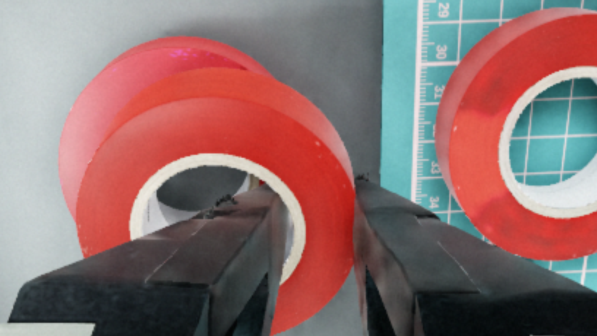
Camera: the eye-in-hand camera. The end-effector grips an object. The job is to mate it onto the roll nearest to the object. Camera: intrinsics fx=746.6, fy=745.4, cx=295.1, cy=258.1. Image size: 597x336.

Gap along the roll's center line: 8.3 mm
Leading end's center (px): [225, 193]
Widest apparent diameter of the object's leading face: 259 px
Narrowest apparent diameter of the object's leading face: 230 px
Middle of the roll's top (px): [184, 176]
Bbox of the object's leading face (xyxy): [95, 66, 353, 298]
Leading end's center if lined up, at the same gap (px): [181, 187]
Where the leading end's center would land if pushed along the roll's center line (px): [226, 181]
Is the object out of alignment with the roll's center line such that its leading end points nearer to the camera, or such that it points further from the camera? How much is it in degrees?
8.5° nearer
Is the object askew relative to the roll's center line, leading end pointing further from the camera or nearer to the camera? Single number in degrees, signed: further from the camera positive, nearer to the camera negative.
-8.5
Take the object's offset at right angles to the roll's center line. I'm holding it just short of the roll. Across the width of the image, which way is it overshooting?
To the right.
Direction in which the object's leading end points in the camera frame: [-0.01, -0.54, 0.84]
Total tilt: 8.5°
